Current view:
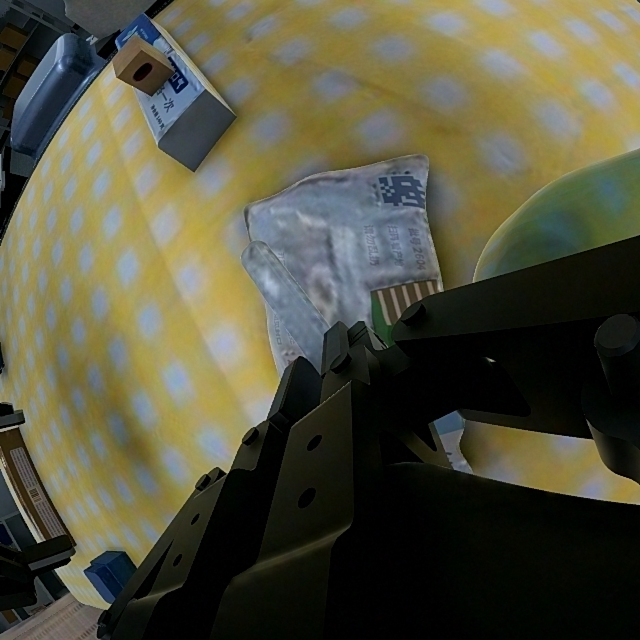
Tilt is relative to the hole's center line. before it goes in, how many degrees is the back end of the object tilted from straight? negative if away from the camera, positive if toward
+12°
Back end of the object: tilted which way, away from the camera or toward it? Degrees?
Toward the camera, 12°
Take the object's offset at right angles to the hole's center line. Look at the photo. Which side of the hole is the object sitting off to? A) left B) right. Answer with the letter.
B
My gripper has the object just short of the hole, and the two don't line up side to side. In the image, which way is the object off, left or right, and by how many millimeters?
Right, 10.7 mm
